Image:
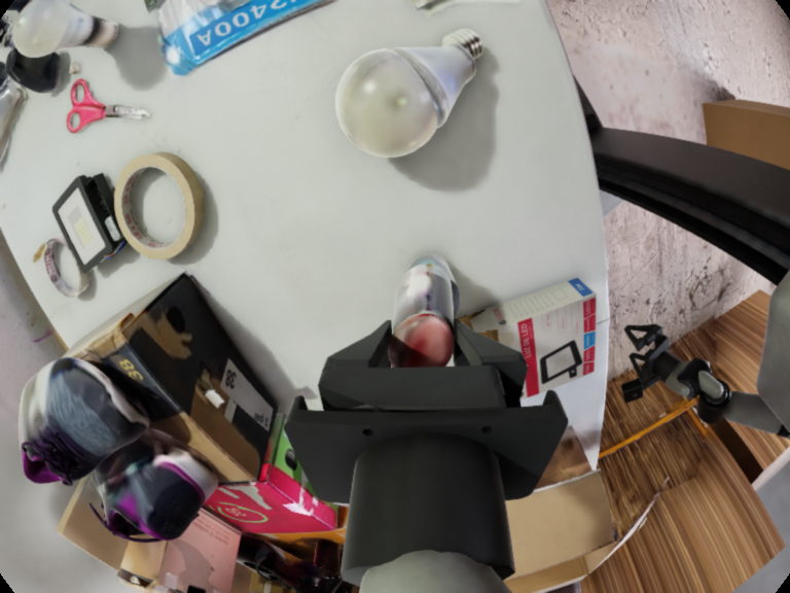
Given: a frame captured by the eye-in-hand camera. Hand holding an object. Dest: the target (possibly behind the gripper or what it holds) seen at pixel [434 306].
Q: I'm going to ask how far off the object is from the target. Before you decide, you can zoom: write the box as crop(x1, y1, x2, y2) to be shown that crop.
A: crop(340, 210, 550, 420)
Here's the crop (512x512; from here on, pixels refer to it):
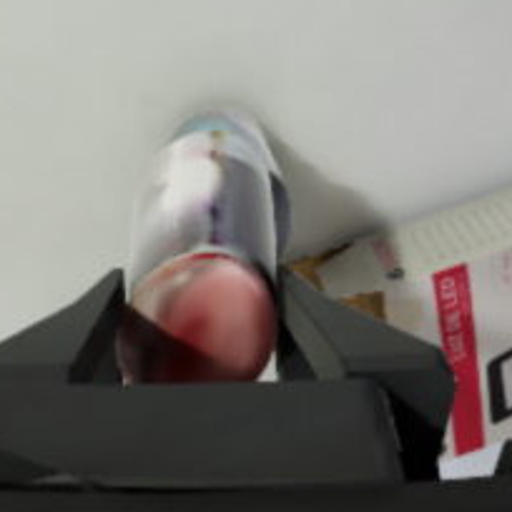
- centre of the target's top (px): x=229, y=235
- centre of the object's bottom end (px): x=201, y=206
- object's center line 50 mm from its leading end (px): x=202, y=300
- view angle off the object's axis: 27°
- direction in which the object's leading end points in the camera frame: [0.07, -0.46, 0.88]
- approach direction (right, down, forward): [-0.03, -0.48, 0.87]
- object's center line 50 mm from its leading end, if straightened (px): x=222, y=304
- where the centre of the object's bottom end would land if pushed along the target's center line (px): x=200, y=201
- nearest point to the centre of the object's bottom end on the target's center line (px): x=230, y=240
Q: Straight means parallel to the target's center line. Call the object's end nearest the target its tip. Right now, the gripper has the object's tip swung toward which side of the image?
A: Right
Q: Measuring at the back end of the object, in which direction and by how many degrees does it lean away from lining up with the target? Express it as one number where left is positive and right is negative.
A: +5°
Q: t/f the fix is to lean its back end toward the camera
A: false
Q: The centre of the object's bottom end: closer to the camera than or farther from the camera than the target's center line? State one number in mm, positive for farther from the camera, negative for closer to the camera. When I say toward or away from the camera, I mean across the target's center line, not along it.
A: -14
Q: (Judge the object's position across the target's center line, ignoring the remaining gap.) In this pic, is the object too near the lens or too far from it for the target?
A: Too near
